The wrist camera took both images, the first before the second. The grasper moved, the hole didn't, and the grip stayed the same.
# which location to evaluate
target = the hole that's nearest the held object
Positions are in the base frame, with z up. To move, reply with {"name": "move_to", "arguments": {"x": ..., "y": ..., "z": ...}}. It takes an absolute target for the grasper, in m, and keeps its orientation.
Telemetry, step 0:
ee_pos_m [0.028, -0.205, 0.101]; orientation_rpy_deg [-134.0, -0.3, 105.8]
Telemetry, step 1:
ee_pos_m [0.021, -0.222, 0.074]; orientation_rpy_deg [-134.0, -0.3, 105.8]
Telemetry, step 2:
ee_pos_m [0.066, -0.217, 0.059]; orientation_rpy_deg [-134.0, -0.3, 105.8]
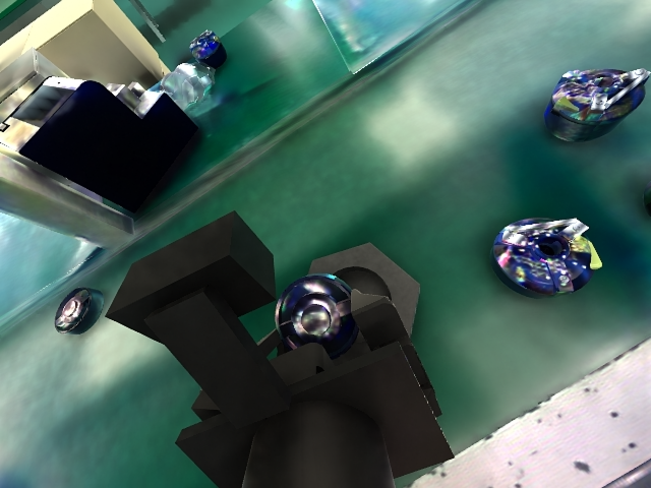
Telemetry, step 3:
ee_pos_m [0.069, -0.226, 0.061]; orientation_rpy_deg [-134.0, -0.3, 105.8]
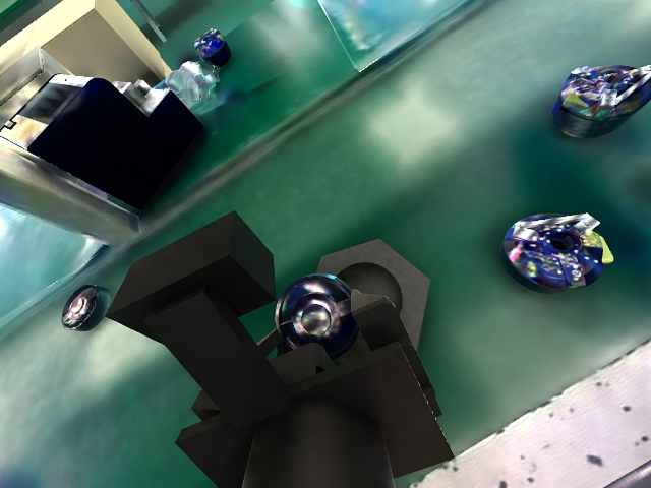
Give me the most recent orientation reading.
[-134.0, -0.3, 105.8]

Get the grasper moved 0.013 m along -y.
{"name": "move_to", "arguments": {"x": 0.069, "y": -0.239, "z": 0.061}}

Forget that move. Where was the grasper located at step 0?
[0.028, -0.205, 0.101]
